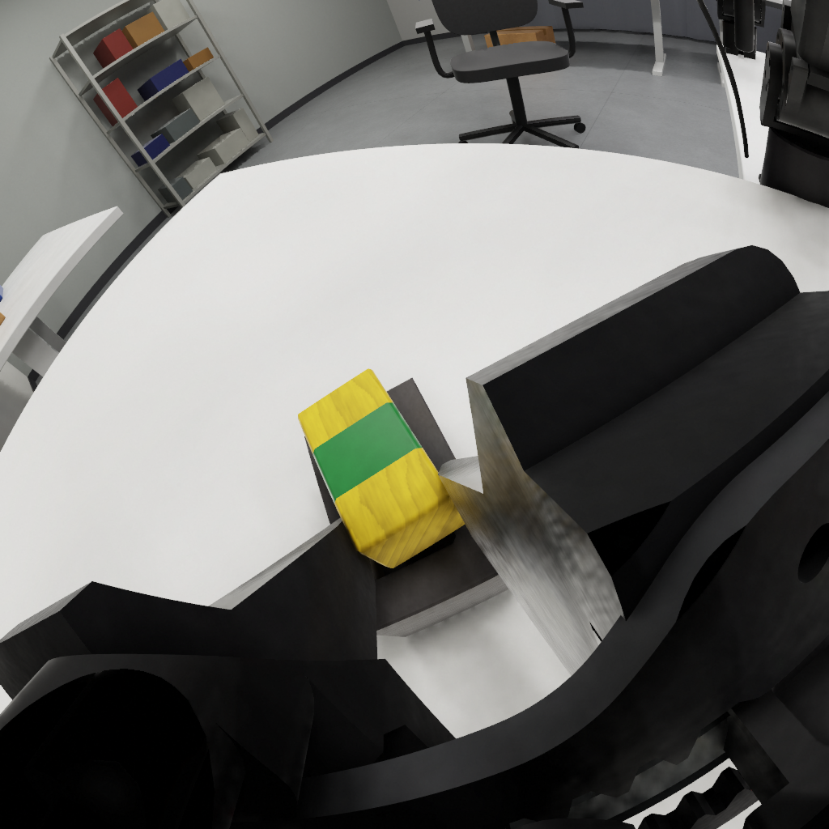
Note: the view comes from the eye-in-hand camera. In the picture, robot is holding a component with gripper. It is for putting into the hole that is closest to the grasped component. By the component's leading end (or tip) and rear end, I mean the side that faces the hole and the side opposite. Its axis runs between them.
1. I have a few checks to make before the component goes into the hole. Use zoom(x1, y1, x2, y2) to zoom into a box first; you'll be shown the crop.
zoom(240, 300, 570, 630)
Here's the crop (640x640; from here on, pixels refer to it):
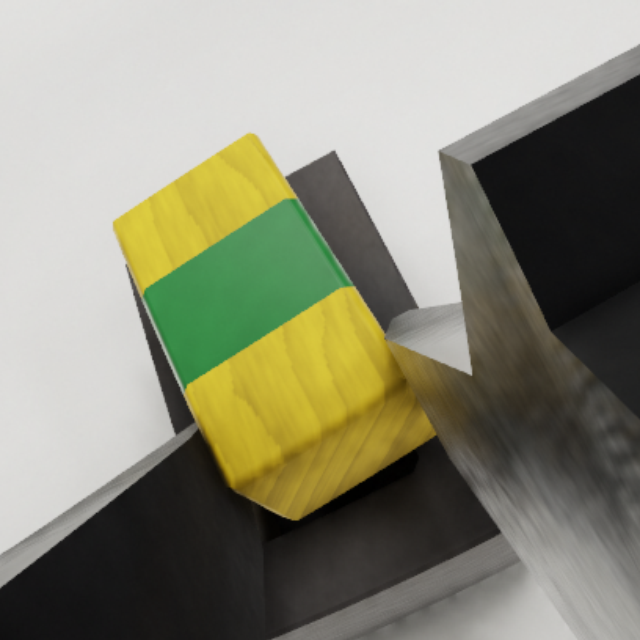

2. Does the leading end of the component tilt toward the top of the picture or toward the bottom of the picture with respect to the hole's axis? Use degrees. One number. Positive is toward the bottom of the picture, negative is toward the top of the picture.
0

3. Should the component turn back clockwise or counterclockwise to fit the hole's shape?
clockwise

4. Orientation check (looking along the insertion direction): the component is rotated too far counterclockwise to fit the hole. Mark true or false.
True

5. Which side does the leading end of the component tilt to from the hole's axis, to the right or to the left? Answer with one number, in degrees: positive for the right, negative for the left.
-1

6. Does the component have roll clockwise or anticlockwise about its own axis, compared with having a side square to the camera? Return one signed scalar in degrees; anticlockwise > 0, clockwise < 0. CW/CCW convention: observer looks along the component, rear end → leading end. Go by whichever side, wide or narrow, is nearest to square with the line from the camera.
-12

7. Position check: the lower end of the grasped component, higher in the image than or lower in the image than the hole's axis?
higher

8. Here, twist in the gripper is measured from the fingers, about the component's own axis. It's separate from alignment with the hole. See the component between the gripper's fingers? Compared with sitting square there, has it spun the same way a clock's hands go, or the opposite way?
It has spun the opposite way to a clock's hands, by 6°.

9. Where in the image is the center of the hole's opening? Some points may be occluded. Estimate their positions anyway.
[281, 369]

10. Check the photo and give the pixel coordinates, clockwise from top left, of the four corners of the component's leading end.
[172, 284], [300, 202], [447, 432], [291, 528]

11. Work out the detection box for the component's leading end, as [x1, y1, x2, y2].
[172, 202, 447, 528]

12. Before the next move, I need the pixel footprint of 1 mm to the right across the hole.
6.3

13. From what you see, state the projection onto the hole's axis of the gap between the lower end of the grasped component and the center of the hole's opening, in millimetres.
1.2

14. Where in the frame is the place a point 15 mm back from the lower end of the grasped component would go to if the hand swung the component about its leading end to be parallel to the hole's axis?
[256, 311]

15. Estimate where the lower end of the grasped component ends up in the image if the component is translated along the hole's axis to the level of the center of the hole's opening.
[298, 355]
